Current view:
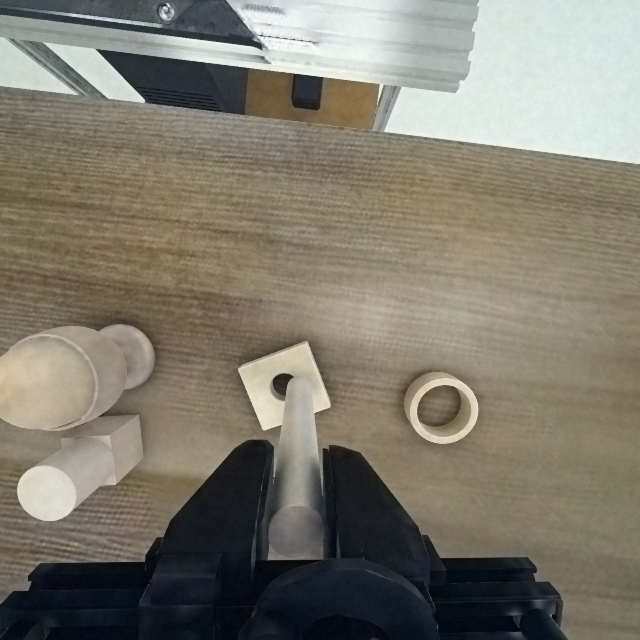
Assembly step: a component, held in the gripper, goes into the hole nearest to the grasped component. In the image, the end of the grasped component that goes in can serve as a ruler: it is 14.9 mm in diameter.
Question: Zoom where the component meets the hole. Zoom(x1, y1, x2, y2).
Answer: zoom(240, 330, 350, 440)
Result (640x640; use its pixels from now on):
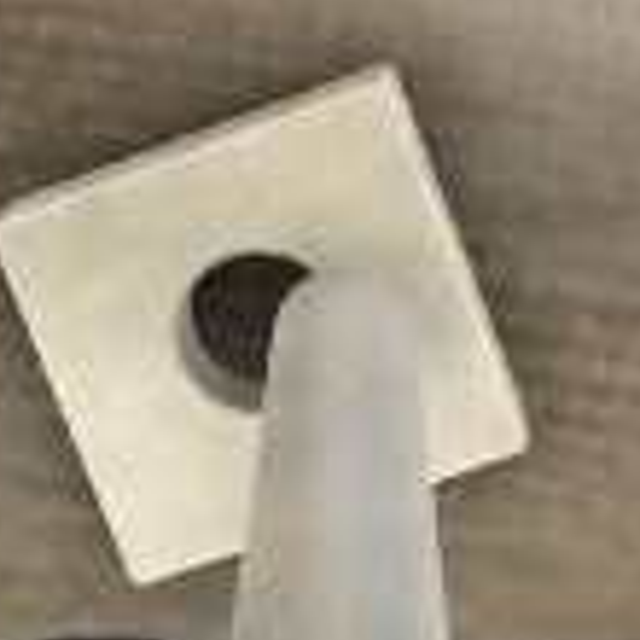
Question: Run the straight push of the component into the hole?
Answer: No. Swing the component's rear end 4.2° left and 2.3° away from the camera, pivoting on its leading end. Shift the component 8.8 mm left and 3.3 mm away from the camera. Then guide it straight in.
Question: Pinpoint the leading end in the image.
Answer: (344, 335)
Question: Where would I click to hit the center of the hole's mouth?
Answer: (258, 333)
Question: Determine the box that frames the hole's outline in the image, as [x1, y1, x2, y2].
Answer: [177, 254, 338, 412]
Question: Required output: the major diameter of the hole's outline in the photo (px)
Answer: 163 px
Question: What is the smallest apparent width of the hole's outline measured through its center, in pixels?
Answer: 158 px
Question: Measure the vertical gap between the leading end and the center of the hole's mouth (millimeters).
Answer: 2.3 mm
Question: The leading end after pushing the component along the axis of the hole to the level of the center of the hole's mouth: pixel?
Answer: (346, 328)
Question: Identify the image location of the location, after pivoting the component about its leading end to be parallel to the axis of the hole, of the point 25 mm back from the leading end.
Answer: (324, 421)
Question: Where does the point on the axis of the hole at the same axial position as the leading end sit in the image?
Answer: (255, 340)
